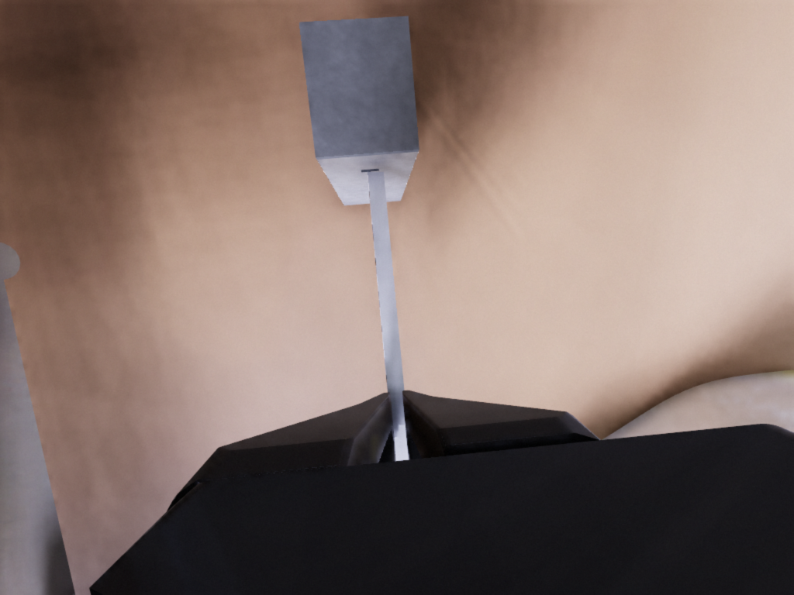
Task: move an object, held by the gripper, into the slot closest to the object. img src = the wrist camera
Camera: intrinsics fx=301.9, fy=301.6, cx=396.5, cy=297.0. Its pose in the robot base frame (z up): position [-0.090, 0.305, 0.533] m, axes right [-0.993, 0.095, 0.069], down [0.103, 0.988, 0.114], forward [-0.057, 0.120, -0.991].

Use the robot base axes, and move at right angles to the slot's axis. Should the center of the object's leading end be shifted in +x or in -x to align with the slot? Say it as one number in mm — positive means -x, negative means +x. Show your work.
Move right ≈ -1.9 mm, along [-1.00, 0.00, 0.02]
Move away from the camera ≈ 7.8 mm, along [-0.02, 0.00, -1.00]
x: -1.9 × -1.0 + 7.8 × -0.02 = 1.7 mm
=> -1.7
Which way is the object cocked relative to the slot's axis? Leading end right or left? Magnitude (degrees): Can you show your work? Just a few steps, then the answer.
Leading end at (375, 173)
50 mm back along its center line: (387, 305)
If it were straight, that would be at (388, 303)
The difference has a component of 1.0 px left
At about 2.62 px/mm, that's 1.0 / 2.62 = 0.4 mm
Its back end leans asin(0.4 / 50) = 0° that way
=> 0°
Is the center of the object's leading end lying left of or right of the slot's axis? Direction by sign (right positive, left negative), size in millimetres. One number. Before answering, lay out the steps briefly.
Leading end at (375, 173), slot at (370, 170)
Gap along the axis ≈ 3.4 mm
Pushed straight in, it lands at (374, 163)
Its miss has a component of 5.0 px right
Scale that way ≈ 2.58 px/mm
Offset = 5.0 / 2.58 = 1.9 mm
=> 1.9
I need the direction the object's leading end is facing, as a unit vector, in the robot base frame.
[-0.01, -0.99, -0.17]
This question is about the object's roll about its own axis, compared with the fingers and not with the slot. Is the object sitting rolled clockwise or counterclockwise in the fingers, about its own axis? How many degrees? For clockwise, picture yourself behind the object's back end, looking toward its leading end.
Unclear from this view: somewhere between 12° clockwise and 18° counterclockwise. I'd look again from closer, or from another side.
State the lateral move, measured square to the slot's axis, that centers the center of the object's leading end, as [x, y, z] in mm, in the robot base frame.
[1.8, 0.0, -7.8]
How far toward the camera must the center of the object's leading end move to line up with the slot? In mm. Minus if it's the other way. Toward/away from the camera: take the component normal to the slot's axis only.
-7.8
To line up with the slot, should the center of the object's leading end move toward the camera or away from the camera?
Away
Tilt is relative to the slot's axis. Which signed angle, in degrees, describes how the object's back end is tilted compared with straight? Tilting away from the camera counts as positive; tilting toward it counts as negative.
-10°
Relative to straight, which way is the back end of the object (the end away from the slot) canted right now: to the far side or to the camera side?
Camera side
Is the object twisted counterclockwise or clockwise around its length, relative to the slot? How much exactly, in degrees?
Hard to tell from this view: somewhere between 24° clockwise and 6° counterclockwise. I'd look again from closer, or from another side.
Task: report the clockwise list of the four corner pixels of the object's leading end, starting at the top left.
(367, 171), (383, 171), (382, 174), (367, 174)
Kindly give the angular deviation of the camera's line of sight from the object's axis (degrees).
65°
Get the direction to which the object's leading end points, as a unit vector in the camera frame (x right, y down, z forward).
[-0.10, -0.99, 0.05]
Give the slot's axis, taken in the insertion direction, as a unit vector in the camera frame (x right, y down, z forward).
[-0.10, -0.99, -0.12]
